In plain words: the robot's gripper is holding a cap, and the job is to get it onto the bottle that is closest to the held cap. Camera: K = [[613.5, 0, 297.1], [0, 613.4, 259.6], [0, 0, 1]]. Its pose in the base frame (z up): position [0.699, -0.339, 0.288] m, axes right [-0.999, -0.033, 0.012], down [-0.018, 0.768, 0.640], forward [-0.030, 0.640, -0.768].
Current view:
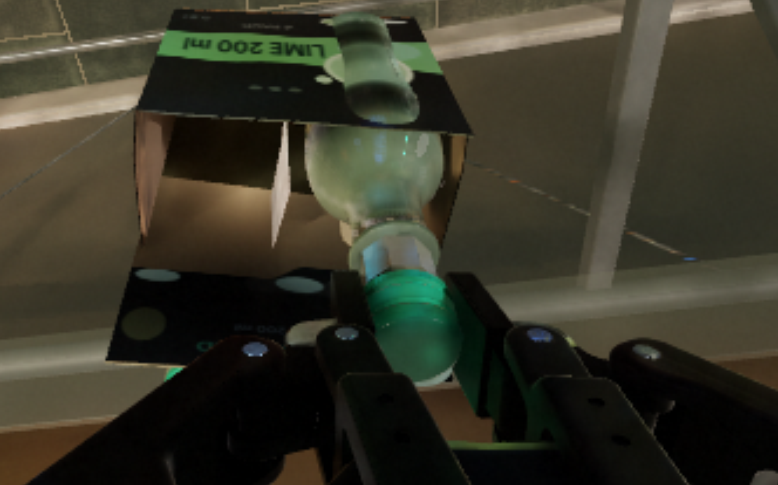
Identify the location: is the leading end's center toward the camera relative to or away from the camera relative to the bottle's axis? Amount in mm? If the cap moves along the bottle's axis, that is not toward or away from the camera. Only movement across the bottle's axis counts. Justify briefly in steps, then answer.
Leading end at (402, 305), bottle at (401, 292)
Gap along the axis ≈ 6.5 mm
Pushed straight on, it lands at (398, 288)
Its miss has a component of 4.5 px toward the camera
Scale that way ≈ 2.66 px/mm
Offset = 4.5 / 2.66 = 1.7 mm
Final answer: 1.7 mm toward
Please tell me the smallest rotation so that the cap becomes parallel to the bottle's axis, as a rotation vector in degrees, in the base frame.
[1, 0, 0]
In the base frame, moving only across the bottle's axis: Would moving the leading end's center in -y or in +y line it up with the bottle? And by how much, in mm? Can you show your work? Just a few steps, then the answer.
Move right ≈ 0.4 mm, along [-0.96, -0.28, 0.00]
Move away from the camera ≈ 1.7 mm, along [-0.28, 0.96, 0.00]
y: 0.4 × -0.28 + 1.7 × 0.96 = 1.5 mm
Final answer: 1.5 mm +y
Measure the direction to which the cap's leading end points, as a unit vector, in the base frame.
[-0.01, -0.01, -1.00]
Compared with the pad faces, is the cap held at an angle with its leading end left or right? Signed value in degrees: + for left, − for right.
0
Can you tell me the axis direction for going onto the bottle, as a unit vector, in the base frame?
[0.00, 0.00, -1.00]
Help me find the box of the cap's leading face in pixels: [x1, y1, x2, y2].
[353, 268, 451, 338]
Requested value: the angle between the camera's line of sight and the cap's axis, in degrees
46
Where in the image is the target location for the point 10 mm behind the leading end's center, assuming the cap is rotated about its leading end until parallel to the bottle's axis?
(407, 333)
